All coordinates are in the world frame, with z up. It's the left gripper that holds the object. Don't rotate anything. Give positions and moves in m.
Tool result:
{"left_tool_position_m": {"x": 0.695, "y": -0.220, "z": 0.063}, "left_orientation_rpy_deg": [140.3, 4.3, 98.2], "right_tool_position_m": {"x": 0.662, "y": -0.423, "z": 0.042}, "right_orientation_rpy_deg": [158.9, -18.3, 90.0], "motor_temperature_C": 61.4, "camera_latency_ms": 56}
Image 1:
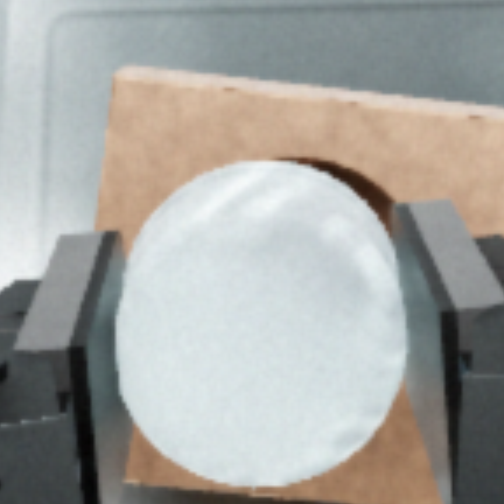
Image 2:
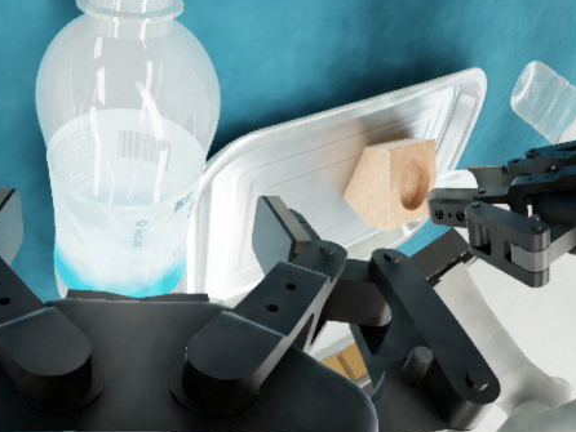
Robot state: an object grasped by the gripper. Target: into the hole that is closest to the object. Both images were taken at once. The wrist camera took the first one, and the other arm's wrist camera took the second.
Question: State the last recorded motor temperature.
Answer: 61.4 C

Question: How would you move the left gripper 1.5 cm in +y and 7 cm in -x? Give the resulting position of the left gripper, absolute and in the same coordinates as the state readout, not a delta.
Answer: {"x": 0.625, "y": -0.205, "z": 0.063}
